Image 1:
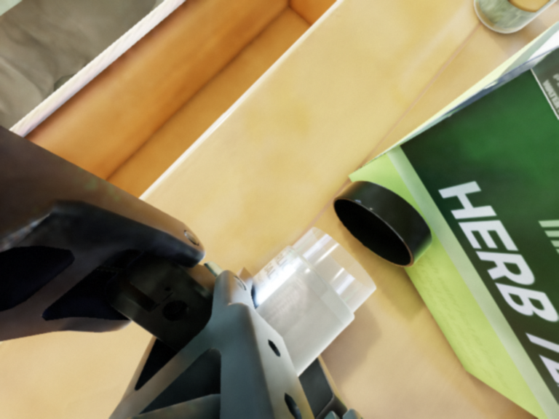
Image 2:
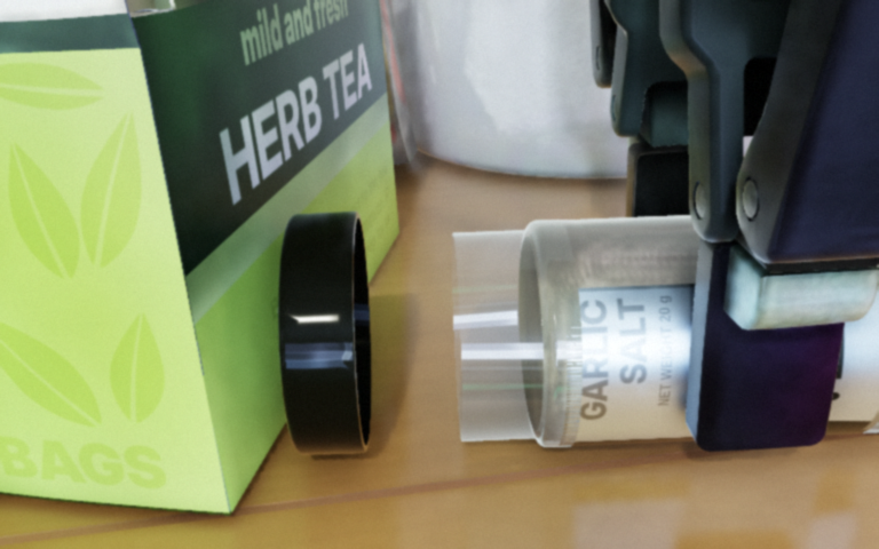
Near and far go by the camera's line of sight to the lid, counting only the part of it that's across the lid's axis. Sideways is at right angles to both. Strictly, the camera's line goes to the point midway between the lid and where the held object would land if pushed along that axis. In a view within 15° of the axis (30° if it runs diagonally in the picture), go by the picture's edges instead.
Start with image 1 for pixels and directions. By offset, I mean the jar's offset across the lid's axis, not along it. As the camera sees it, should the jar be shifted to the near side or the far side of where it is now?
the near side

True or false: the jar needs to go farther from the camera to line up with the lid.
False
